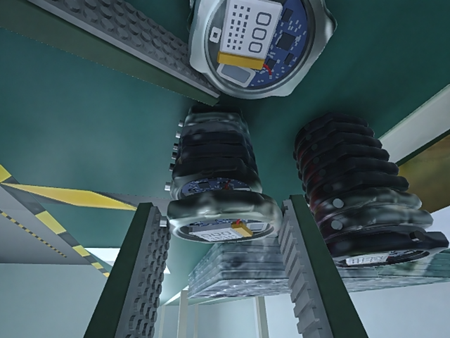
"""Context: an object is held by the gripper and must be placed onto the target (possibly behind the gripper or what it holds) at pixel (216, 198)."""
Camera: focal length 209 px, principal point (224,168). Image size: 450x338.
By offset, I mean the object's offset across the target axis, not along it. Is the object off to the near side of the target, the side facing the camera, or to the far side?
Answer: near

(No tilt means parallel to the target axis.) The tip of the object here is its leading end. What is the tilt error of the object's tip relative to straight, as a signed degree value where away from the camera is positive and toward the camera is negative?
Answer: -5°

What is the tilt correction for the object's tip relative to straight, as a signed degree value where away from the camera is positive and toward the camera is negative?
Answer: +5°

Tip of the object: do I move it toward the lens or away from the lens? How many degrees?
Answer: Away from the lens, 5°

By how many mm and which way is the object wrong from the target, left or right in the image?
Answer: 4 mm right

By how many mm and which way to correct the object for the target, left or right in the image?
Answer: 4 mm left
